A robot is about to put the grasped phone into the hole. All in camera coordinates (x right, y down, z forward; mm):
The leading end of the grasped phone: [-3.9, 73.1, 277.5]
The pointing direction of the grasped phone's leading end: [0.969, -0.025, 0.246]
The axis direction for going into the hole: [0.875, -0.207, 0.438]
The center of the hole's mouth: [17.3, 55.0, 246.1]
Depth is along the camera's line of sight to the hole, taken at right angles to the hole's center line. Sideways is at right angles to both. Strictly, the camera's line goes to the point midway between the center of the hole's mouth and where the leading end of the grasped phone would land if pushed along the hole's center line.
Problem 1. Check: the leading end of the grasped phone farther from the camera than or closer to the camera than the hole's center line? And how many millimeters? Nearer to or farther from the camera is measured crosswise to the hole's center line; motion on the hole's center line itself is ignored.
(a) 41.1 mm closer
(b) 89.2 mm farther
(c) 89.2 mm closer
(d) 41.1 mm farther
d
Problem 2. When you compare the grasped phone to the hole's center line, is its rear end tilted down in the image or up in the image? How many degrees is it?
up, 14°
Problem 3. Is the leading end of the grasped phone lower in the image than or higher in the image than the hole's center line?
lower
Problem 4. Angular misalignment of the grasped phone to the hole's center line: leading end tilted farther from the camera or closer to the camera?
closer
